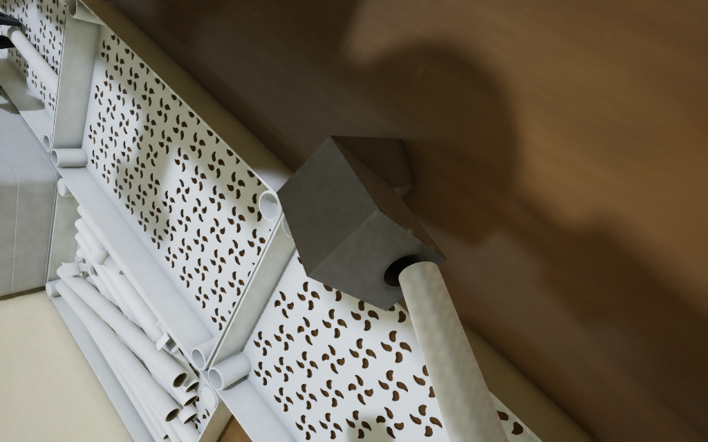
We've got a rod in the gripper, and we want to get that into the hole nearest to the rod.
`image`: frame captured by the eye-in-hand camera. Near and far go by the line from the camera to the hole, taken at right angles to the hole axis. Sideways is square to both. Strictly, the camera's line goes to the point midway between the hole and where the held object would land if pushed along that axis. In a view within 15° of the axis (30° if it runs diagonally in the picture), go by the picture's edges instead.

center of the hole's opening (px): (404, 271)
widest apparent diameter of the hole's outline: 44 px
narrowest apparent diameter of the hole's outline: 26 px
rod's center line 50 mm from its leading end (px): (462, 397)
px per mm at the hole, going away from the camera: 1.4
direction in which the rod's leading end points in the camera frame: [-0.18, -0.73, 0.66]
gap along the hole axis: 4.8 mm
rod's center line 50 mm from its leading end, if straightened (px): (490, 383)
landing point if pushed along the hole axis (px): (413, 265)
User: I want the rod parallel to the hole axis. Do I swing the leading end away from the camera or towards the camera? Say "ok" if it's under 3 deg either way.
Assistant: ok
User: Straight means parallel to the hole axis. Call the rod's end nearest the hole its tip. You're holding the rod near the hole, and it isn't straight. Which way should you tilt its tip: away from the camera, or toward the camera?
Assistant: away
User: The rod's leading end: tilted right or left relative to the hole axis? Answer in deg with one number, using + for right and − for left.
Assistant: 12
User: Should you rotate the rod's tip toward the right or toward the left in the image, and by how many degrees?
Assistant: Toward the left, 12°
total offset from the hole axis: 4.5 mm
